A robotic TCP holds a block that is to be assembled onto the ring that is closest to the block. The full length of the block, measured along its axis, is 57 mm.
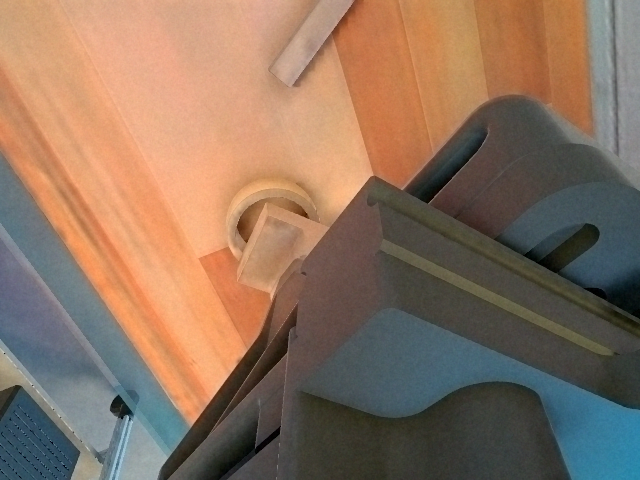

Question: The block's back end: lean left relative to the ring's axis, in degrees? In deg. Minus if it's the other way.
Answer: 1.0
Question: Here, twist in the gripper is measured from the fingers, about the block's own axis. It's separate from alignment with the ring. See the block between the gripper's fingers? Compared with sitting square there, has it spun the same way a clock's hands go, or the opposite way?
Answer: It has spun the opposite way to a clock's hands, by 3.4°.
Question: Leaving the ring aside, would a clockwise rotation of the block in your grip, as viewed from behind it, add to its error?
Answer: No
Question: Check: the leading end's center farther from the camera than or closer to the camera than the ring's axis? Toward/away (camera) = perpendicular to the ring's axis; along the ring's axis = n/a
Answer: farther
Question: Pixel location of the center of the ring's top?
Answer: (274, 233)
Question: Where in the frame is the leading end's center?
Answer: (284, 246)
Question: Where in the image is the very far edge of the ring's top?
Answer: (283, 274)
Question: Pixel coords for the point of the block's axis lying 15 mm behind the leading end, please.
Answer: (287, 262)
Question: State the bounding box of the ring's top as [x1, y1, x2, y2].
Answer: [226, 188, 320, 275]
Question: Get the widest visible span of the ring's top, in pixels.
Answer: 95 px
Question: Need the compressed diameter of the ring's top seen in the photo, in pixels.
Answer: 86 px
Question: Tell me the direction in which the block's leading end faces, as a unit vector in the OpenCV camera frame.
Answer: [-0.15, -0.40, 0.90]
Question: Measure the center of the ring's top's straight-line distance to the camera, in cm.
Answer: 19.2 cm
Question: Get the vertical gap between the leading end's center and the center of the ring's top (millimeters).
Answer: 12.2 mm
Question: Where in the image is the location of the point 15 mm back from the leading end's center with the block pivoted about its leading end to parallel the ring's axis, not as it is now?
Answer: (288, 263)
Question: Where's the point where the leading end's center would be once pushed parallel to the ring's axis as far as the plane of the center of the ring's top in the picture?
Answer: (281, 234)
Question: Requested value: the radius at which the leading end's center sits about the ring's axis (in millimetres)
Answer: 3.0 mm
